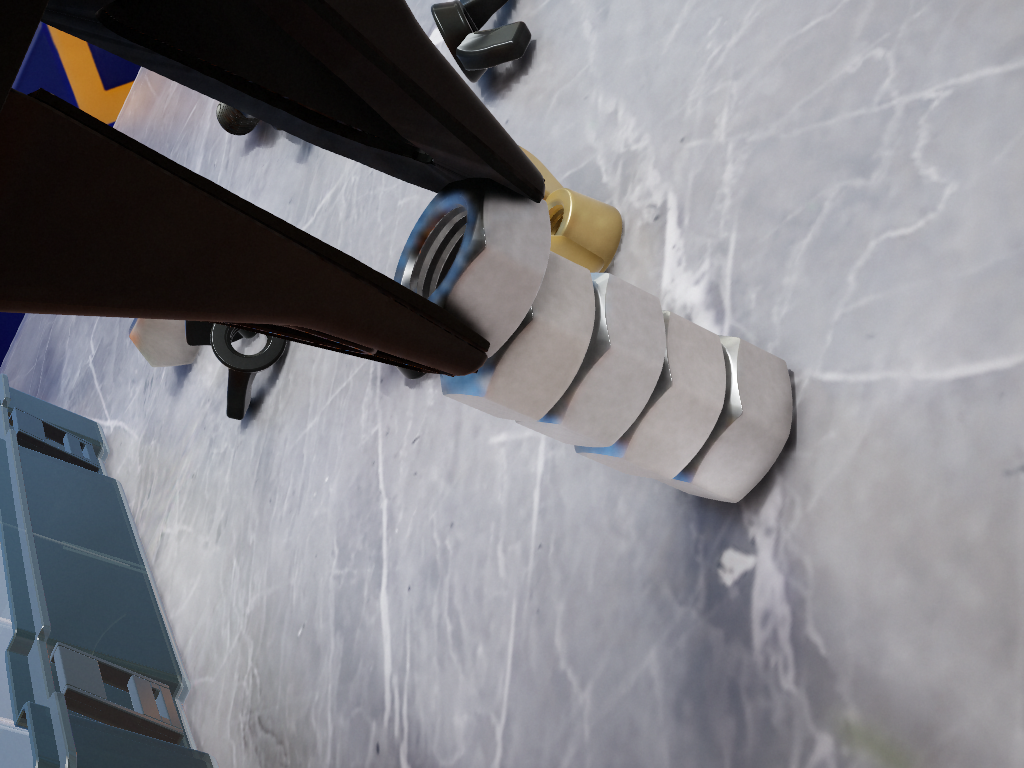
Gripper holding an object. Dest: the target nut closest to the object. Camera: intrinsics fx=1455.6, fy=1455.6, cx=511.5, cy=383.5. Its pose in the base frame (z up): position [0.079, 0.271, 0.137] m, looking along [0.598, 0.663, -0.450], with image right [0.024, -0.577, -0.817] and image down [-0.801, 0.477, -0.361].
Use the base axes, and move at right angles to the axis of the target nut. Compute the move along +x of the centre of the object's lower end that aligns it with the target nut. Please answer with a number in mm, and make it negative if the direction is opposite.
+0.1
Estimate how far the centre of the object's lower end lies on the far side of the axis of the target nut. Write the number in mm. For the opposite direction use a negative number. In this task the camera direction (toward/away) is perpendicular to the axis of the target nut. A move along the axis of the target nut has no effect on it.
-5.6
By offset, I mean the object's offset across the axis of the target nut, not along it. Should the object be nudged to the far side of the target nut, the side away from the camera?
Yes
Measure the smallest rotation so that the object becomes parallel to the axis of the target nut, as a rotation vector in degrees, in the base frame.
[0, -1, 0]
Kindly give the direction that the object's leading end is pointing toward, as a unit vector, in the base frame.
[-0.01, 0.00, -1.00]
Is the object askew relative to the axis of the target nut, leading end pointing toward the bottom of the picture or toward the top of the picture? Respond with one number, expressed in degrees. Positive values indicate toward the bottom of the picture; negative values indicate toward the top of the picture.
+0.5
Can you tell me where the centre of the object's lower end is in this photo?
(504, 284)
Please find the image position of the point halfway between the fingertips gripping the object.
(488, 277)
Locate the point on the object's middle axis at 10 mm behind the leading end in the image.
(444, 255)
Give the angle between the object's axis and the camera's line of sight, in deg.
65.6 degrees
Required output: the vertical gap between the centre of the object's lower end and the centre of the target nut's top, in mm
1.3 mm
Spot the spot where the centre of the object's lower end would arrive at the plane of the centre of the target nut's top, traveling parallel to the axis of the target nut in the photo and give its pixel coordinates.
(511, 288)
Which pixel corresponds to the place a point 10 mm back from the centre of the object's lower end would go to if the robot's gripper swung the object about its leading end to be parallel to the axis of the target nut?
(444, 256)
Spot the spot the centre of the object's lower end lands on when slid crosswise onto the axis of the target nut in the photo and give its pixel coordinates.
(473, 312)
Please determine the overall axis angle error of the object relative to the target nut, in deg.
0.6 degrees
